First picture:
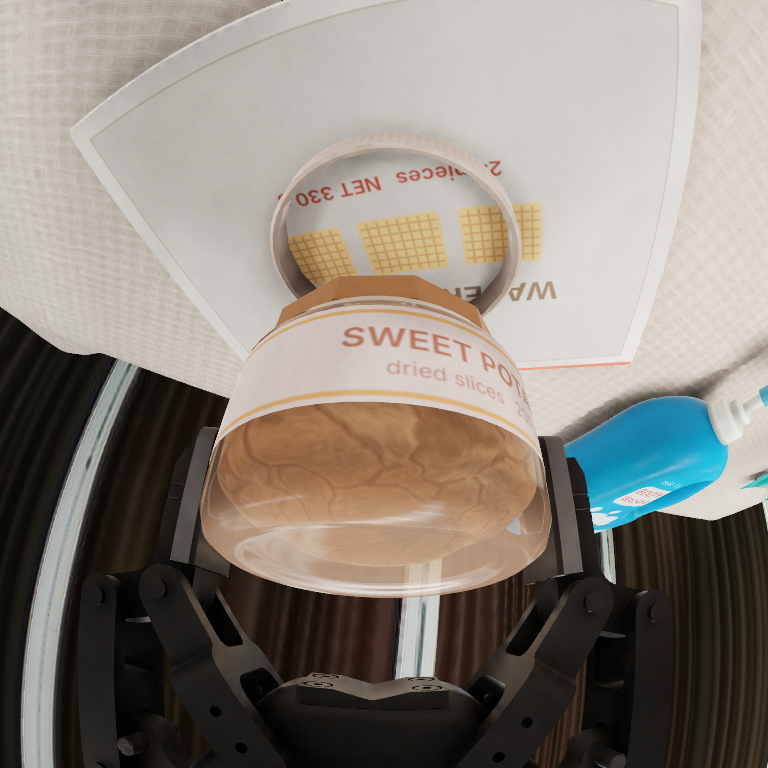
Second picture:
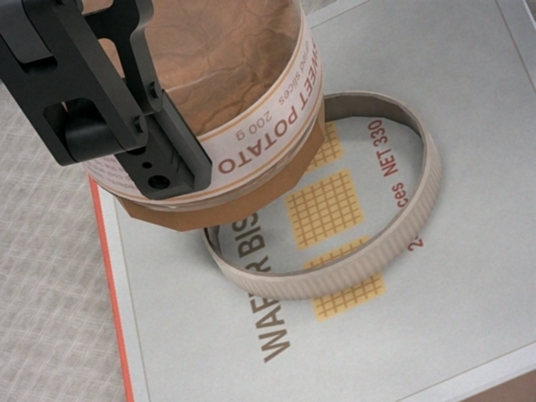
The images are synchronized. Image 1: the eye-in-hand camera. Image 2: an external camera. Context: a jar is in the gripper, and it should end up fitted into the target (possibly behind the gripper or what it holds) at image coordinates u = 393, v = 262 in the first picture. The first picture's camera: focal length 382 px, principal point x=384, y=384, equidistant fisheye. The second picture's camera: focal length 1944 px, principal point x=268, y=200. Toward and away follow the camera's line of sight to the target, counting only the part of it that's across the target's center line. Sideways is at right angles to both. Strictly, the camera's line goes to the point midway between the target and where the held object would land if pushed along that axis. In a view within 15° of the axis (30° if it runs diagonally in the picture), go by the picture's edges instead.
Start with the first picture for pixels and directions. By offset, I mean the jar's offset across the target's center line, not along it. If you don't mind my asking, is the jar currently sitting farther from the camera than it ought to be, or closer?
farther
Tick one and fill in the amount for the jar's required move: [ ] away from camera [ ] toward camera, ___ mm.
Toward camera, 22.8 mm
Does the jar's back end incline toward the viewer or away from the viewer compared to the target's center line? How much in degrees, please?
toward, 8°
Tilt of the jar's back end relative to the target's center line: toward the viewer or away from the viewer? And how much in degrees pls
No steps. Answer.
toward, 8°
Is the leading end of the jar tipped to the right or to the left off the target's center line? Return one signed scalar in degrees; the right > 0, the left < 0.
-3
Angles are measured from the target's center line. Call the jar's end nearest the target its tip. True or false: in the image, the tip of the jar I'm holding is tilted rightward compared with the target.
False
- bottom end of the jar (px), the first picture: x=381, y=373
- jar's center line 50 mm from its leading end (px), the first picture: x=375, y=522
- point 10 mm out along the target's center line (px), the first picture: x=390, y=281
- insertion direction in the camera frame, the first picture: [0.10, -0.83, 0.55]
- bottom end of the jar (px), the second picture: x=213, y=138
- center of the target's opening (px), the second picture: x=312, y=181
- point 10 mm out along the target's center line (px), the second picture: x=300, y=160
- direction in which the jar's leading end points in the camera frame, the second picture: [0.27, 0.62, 0.73]
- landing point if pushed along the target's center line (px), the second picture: x=249, y=195
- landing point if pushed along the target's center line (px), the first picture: x=389, y=310
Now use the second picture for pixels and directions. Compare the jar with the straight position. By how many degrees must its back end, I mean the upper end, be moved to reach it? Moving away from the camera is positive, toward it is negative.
+7°
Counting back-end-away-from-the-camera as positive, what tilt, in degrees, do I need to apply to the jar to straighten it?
7 degrees
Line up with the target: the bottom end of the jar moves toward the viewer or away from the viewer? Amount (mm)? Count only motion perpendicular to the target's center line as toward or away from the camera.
toward, 10.3 mm
